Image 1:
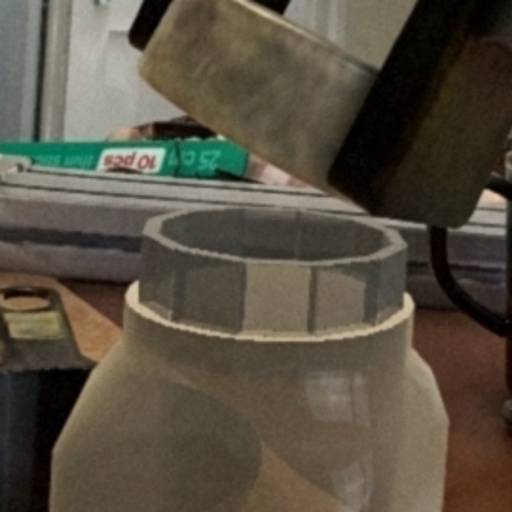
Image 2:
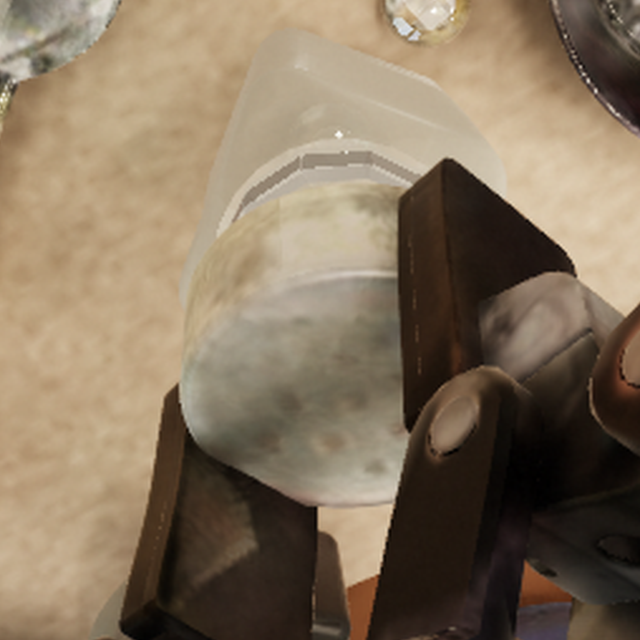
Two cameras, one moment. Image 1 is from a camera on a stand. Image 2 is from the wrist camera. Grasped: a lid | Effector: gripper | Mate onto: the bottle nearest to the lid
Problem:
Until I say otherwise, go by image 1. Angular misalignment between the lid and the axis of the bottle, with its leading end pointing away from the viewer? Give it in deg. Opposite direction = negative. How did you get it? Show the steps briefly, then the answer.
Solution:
If it were straight, the lid would be seen about 83° from end-on
It's seen about 84° from end-on
Its back end leans 84 - 83 = 1° away from the viewer, so its leading end points toward the viewer
Answer: -1
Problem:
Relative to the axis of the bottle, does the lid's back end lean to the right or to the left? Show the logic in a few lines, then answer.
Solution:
Leading end at [268, 144]
10 mm back along its center line: [304, 79]
If it were straight, that would be at [272, 69]
The difference has a component of 32.3 px to the right
At about 7.45 px/mm, that's 32.3 / 7.45 = 4.3 mm
Its back end leans asin(4.3 / 10) = 25° that way, so its leading end points to the left
Answer: right
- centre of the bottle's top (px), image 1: [274, 231]
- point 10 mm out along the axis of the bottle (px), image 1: [279, 156]
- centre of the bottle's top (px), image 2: [345, 292]
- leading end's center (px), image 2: [349, 308]
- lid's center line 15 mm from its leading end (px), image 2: [356, 399]
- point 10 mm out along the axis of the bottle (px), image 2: [347, 316]
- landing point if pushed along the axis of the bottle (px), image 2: [347, 281]
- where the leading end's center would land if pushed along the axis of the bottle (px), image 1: [262, 230]
